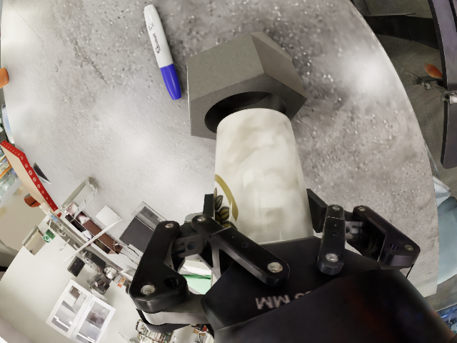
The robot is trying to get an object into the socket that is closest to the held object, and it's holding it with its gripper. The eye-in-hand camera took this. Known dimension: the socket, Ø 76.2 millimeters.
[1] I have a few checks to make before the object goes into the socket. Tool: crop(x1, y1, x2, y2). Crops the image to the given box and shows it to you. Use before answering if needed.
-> crop(100, 10, 360, 270)
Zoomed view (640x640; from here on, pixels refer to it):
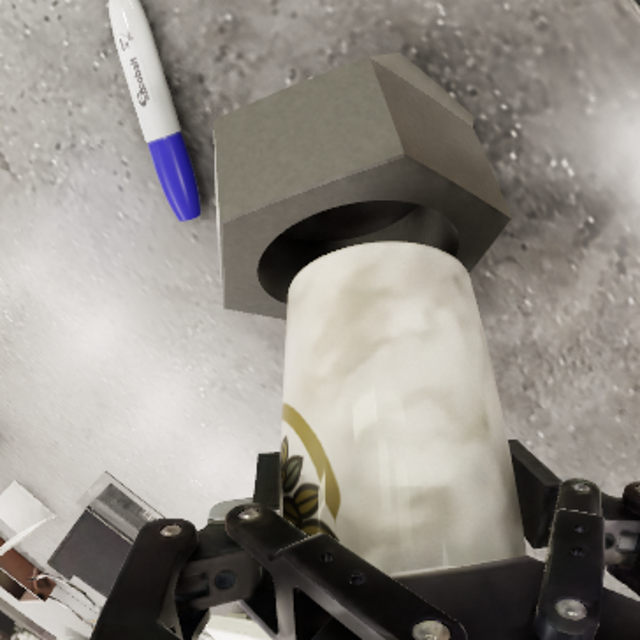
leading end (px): [378, 285]
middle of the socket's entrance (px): [359, 264]
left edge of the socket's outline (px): [261, 286]
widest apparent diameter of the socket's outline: 205 px
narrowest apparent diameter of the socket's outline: 104 px
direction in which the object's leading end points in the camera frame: [-0.05, -0.96, 0.26]
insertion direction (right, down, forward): [-0.15, -0.95, 0.28]
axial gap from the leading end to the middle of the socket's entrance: 10.8 mm
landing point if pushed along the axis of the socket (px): [372, 260]
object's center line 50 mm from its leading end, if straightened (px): [406, 418]
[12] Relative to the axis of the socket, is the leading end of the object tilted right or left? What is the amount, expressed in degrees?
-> right, 6°
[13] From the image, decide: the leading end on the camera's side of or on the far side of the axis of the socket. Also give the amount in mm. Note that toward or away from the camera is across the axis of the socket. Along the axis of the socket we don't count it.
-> camera's side, 0.3 mm
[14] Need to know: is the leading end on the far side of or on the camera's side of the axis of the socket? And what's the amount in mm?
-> camera's side, 0.3 mm
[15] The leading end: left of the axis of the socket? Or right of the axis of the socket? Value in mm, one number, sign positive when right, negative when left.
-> 5.0
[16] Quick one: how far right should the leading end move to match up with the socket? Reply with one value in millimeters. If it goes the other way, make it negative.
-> -5.0
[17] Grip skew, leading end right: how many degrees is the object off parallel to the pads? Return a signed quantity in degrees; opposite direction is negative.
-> 0
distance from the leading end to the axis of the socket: 5.0 mm
